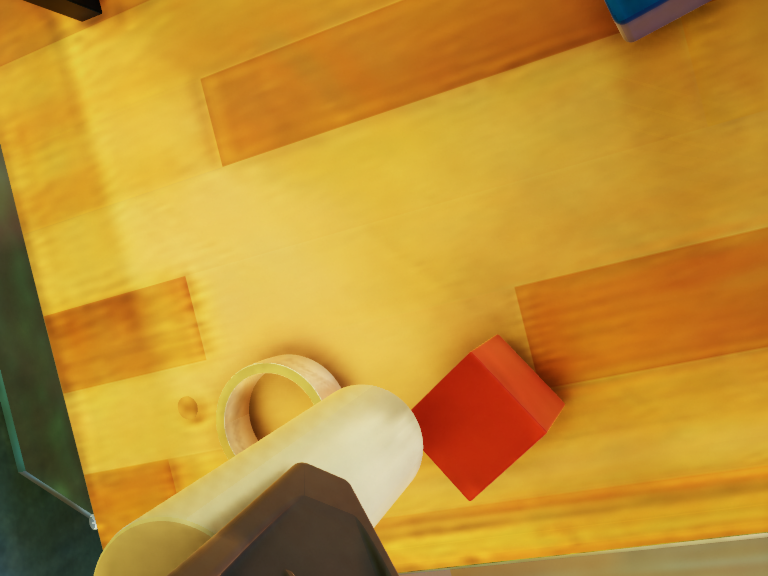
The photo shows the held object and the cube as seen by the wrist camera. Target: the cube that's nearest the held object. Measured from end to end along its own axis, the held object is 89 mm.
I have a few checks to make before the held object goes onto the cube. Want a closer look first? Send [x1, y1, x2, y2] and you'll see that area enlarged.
[150, 126, 600, 576]
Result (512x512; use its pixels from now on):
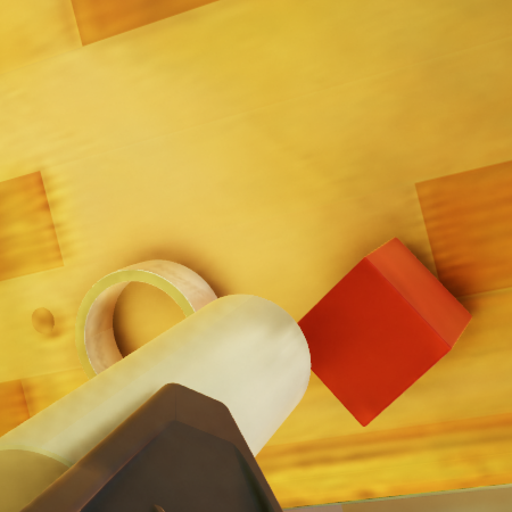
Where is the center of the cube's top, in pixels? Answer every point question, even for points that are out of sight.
x=363, y=343
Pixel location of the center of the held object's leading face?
x=247, y=358
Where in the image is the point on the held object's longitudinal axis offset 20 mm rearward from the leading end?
x=215, y=387
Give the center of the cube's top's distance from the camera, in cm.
22.3 cm
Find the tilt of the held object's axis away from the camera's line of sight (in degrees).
24.6 degrees
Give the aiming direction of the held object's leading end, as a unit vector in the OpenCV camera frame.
[0.29, -0.11, 0.95]
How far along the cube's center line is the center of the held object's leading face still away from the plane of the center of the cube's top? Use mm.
20.6 mm
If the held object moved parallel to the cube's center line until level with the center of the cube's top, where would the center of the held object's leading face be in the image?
x=280, y=335
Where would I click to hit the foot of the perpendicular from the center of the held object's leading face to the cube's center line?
x=337, y=368
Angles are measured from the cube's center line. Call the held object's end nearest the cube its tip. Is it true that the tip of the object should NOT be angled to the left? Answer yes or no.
yes
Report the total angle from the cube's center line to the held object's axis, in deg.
4.2 degrees
